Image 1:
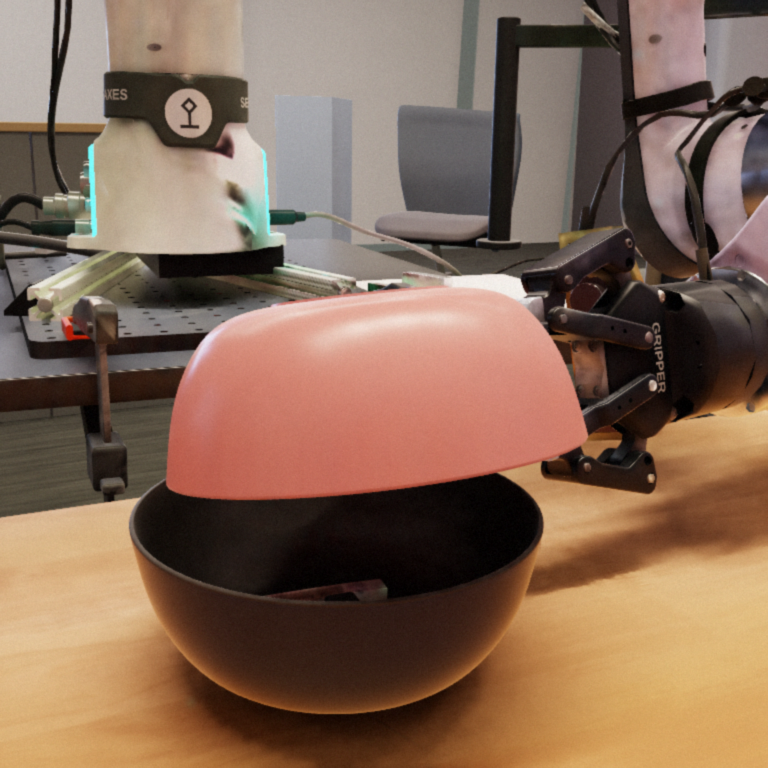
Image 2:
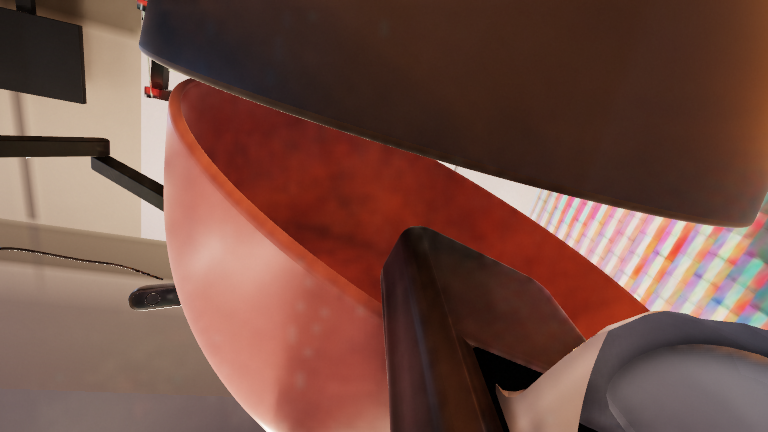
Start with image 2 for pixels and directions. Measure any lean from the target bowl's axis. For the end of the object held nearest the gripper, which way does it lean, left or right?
left
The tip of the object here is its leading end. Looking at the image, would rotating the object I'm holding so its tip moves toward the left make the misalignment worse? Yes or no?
No
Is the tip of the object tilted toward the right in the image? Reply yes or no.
yes
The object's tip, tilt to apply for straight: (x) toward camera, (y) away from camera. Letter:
x
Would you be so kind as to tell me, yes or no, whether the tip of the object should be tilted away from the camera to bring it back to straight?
No
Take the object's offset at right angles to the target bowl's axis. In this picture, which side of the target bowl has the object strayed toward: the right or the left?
It has strayed toward the right.
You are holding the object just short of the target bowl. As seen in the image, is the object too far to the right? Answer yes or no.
Yes
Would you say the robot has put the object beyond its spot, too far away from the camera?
No
